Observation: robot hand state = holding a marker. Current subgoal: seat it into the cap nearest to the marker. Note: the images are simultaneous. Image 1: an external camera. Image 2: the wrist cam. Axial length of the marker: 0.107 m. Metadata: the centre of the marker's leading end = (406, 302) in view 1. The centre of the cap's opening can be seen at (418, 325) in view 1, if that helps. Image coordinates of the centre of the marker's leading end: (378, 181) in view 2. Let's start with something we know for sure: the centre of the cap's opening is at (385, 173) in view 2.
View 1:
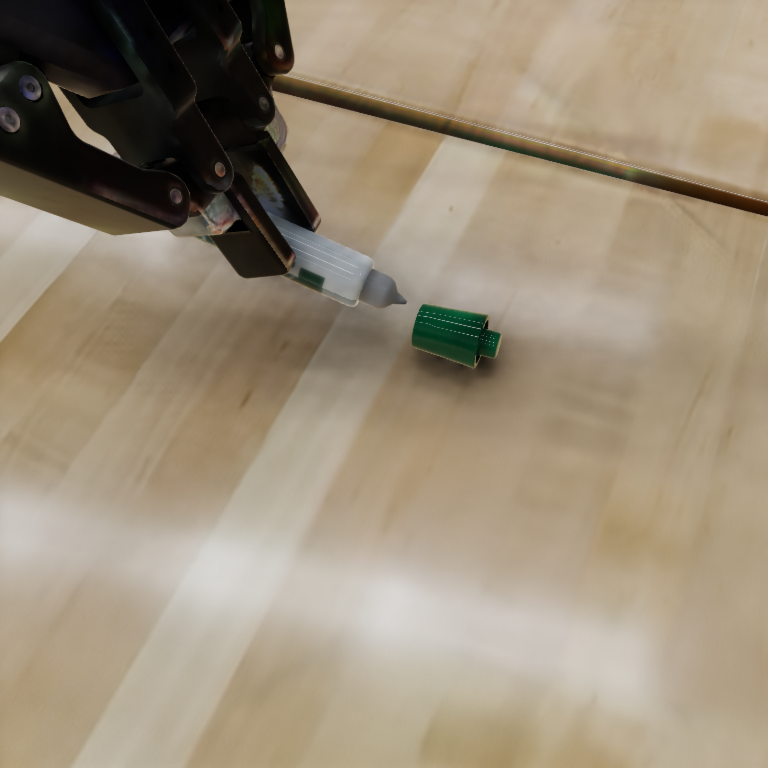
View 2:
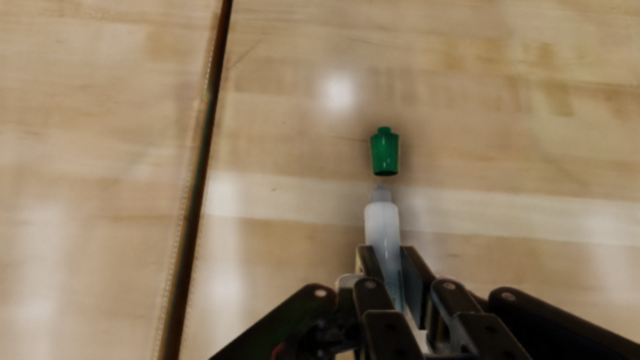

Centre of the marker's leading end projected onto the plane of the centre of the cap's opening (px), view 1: (423, 307)
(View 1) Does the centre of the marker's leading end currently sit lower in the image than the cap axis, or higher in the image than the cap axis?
Higher
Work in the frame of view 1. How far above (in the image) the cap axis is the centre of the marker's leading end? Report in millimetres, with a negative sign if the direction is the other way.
6.1
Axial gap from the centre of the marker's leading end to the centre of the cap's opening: 5.8 mm
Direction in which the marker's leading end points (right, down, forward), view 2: [0.02, -0.89, 0.45]
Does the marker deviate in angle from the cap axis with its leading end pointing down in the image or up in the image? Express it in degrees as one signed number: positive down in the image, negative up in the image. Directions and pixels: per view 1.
9
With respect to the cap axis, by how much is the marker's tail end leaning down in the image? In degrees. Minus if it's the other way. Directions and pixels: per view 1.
-9
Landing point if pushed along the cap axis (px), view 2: (378, 171)
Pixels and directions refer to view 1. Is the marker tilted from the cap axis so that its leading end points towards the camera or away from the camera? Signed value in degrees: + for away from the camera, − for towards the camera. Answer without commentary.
11
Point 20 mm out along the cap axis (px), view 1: (362, 310)
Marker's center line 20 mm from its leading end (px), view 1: (351, 278)
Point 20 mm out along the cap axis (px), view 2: (386, 207)
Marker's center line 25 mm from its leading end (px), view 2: (381, 224)
